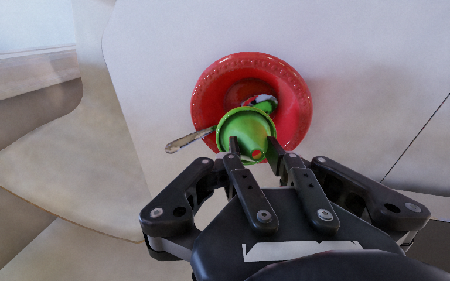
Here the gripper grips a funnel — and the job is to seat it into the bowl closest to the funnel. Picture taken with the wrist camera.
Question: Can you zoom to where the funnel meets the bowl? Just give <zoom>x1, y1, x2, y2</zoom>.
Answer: <zoom>110, 0, 350, 240</zoom>
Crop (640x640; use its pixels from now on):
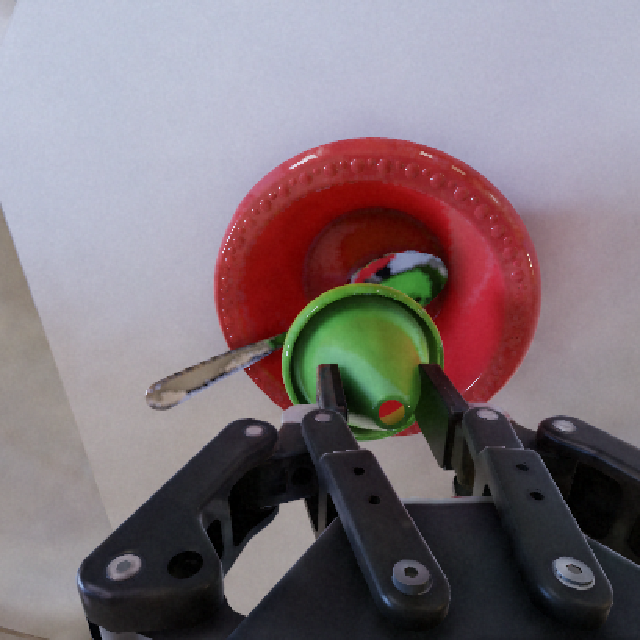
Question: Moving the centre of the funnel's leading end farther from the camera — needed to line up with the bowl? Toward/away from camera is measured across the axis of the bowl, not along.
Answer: no
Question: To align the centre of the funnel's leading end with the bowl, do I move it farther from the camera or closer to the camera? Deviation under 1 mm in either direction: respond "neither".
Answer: closer
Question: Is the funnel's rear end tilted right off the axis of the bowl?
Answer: yes
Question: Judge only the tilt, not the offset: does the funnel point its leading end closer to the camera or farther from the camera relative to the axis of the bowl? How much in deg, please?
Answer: farther, 22°
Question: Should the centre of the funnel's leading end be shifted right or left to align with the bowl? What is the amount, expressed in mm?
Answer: left, 3 mm
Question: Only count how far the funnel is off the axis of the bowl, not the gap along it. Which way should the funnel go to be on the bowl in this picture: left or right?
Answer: left
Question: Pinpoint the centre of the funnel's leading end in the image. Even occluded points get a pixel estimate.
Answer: (360, 361)
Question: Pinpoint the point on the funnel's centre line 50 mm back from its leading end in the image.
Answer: (381, 395)
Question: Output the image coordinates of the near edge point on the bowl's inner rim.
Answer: (398, 169)
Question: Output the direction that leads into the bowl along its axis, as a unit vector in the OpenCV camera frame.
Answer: [0.21, -0.55, 0.80]
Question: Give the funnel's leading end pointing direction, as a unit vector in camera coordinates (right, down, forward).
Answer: [-0.03, -0.26, 0.97]
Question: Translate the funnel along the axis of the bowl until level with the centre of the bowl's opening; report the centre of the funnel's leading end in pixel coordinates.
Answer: (365, 342)
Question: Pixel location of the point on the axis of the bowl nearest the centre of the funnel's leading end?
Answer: (359, 341)
